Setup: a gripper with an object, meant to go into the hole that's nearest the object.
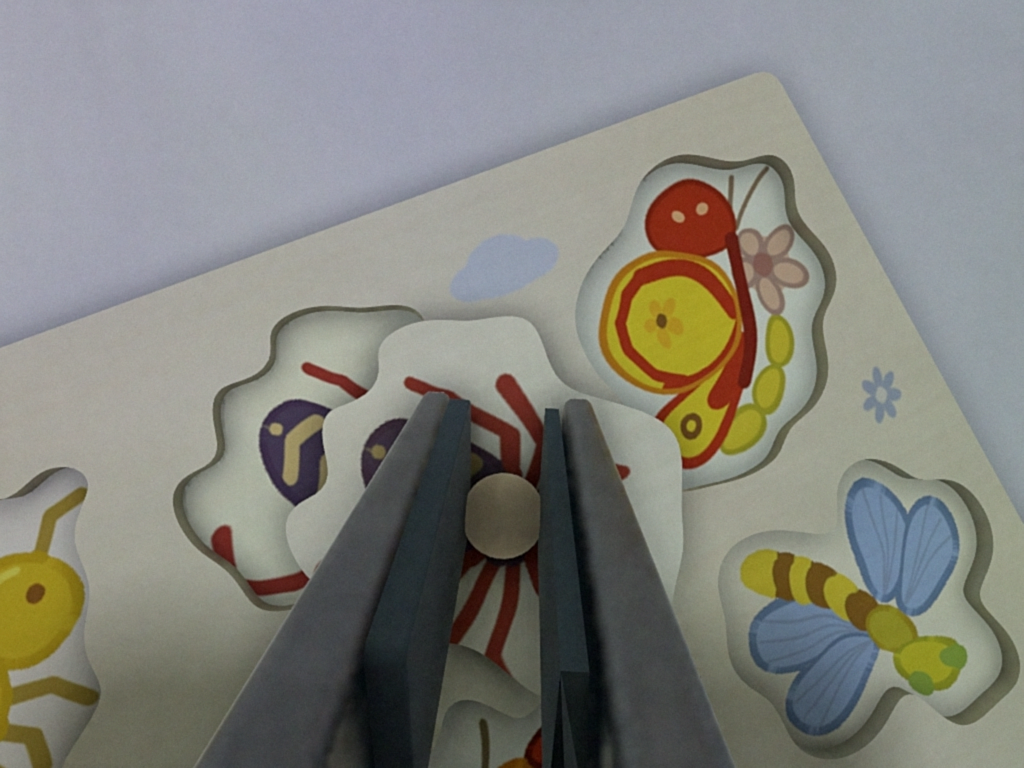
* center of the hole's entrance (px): [376, 474]
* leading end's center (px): [489, 502]
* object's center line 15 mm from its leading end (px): [484, 511]
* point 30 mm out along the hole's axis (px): [346, 482]
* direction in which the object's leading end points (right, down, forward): [0.00, 0.14, 0.99]
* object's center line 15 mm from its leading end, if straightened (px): [499, 511]
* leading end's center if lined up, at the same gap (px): [370, 475]
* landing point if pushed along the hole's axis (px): [485, 498]
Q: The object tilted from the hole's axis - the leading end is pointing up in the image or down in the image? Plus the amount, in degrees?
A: 0°
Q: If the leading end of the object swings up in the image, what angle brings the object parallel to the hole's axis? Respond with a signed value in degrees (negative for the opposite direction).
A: 0
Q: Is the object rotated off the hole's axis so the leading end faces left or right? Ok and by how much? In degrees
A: right, 8°
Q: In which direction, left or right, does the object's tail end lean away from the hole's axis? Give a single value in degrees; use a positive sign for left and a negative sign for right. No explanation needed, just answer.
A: 8
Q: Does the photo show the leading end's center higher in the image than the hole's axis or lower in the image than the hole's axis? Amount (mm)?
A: lower, 4.6 mm
